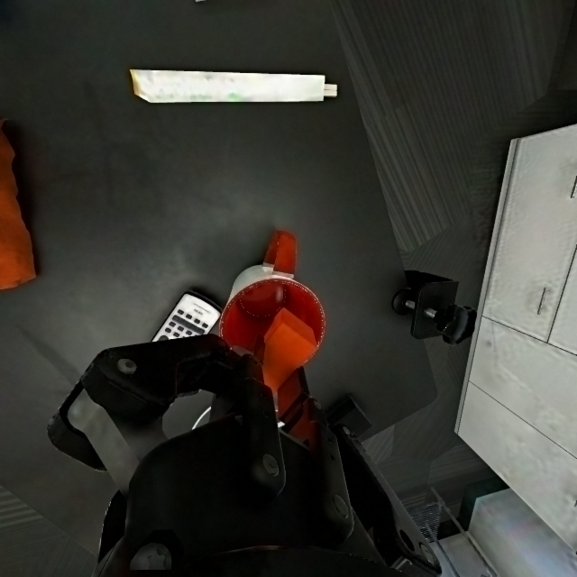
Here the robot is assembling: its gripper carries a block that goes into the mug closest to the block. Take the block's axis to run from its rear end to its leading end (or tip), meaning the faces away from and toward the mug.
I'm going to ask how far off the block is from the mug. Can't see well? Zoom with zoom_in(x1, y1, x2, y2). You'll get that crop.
zoom_in(170, 220, 370, 420)
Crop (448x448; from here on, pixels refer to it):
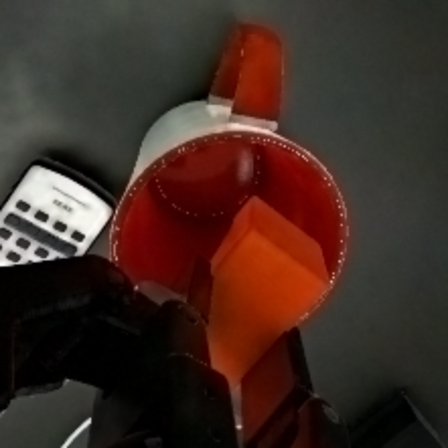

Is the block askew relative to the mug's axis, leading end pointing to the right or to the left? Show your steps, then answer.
Leading end at (231, 283)
30 mm back along its center line: (226, 331)
If it were straight, that would be at (246, 333)
The difference has a component of 18.8 px to the left
At about 3.44 px/mm, that's 18.8 / 3.44 = 5.5 mm
Its rear end leans asin(5.5 / 30) = 11° that way, so its leading end points to the right
Final answer: Right

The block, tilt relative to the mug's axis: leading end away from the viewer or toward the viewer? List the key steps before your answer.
Leading end at (231, 283)
30 mm back along its center line: (226, 331)
If it were straight, that would be at (246, 333)
The difference has a component of 7.6 px toward the viewer
At about 2.89 px/mm, that's 7.6 / 2.89 = 2.6 mm
Its rear end leans asin(2.6 / 30) = 5° that way, so its leading end points away from the viewer
Final answer: Away

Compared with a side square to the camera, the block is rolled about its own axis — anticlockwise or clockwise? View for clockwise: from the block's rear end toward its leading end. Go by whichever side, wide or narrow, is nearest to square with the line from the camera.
Clockwise

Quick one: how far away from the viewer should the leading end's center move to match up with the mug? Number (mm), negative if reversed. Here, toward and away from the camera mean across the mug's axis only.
-3.2

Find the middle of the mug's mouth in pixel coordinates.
(234, 247)

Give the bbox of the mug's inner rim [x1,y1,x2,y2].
[119, 140, 339, 344]

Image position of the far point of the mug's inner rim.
(262, 337)

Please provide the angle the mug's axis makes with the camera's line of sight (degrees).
27°

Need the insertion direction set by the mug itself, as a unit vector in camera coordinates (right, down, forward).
[-0.20, -0.27, 0.94]

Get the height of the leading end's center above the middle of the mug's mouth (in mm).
18.6 mm

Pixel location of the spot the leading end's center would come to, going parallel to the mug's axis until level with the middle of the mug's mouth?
(224, 259)

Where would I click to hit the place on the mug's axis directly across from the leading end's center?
(242, 271)
